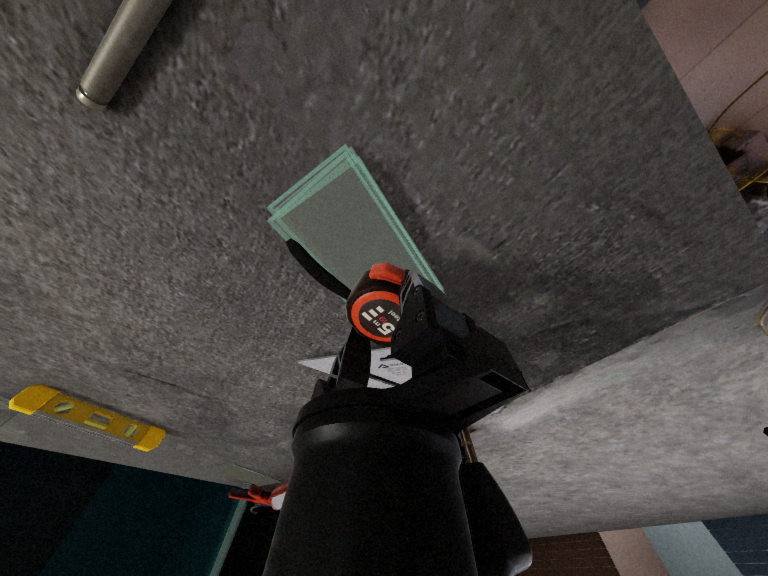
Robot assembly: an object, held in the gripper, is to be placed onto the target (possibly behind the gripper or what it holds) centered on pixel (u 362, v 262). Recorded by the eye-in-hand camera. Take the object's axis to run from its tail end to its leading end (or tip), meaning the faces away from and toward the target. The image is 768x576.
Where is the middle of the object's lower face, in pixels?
(355, 282)
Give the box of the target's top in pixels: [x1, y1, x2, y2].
[263, 150, 441, 329]
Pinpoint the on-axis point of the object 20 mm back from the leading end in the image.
(349, 294)
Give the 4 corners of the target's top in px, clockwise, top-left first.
(263, 218), (346, 150), (441, 298), (371, 329)
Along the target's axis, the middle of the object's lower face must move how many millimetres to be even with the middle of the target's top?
13 mm
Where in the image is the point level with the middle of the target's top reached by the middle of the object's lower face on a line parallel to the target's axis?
(357, 274)
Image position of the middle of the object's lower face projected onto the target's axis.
(360, 270)
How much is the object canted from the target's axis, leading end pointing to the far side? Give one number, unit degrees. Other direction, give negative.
1.5
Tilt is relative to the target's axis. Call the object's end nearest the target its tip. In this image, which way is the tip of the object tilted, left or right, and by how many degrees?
Right, 7.0 degrees
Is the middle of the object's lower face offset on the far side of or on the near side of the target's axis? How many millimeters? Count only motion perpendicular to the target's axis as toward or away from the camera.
Far side, 14 mm
